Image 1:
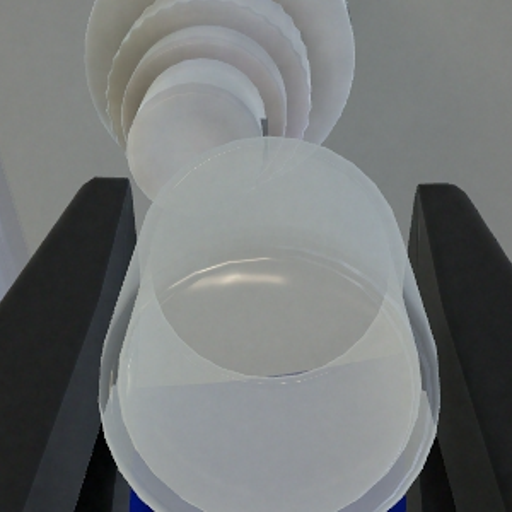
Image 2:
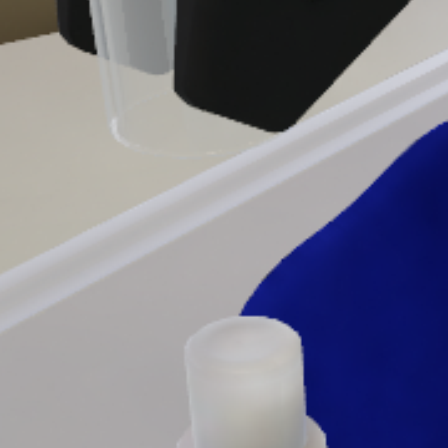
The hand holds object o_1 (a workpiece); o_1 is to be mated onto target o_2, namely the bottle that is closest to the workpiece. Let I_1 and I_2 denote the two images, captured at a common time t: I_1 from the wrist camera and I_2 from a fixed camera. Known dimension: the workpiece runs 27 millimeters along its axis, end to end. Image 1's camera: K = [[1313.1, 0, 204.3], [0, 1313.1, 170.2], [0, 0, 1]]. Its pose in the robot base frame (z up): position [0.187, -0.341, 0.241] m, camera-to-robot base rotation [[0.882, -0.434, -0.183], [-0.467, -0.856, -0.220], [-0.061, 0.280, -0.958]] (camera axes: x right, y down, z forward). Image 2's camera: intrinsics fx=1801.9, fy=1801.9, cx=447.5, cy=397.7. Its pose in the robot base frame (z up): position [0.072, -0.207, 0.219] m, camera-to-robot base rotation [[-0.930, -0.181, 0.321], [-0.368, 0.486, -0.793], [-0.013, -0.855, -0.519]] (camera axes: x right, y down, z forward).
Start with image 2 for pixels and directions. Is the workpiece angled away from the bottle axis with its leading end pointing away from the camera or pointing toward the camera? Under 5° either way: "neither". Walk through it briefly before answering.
Leading end at (205, 120)
10 mm back along its center line: (195, 36)
If it were straight, that would be at (197, 35)
The difference has a component of 0.2 px toward the camera
At about 3.12 px/mm, that's 0.2 / 3.12 = 0.1 mm
Its tail end leans asin(0.1 / 10) = 1° that way, so its leading end points away from the camera
=> neither
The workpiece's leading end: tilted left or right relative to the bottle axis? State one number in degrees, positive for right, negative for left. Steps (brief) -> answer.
Leading end at (205, 120)
10 mm back along its center line: (195, 36)
If it were straight, that would be at (197, 35)
The difference has a component of 2.6 px left
At about 9.18 px/mm, that's 2.6 / 9.18 = 0.3 mm
Its tail end leans asin(0.3 / 10) = 2° that way, so its leading end points right
=> 2
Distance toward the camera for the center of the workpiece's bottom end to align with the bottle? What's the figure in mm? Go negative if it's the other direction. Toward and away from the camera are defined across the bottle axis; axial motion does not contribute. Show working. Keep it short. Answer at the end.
Image 2: leading end at (205, 120), bottle at (242, 340)
Image 1: leading end at (269, 264), bottle at (194, 153)
Let g be the gap along the axis, d the offset away from image 2's camera, and s the offset to the right in image 2
s ≈ -2.1 mm
In image 2 it looks 25.0 mm out along the axis: 0.87 g + 0.49 d = 25.0
In image 1 it looks 8.1 mm across the axis (right is positive): 0.95 d - 0.31 s = 8.1
Solving: g = 24.3 mm, d = 7.8 mm
=> 7.8
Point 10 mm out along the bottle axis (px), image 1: (186, 183)
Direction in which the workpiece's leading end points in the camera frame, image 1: [0.05, -0.25, 0.97]
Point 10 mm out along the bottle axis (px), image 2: (236, 263)
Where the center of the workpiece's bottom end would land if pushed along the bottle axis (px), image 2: (222, 310)
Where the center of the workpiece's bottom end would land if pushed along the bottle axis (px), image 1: (273, 178)
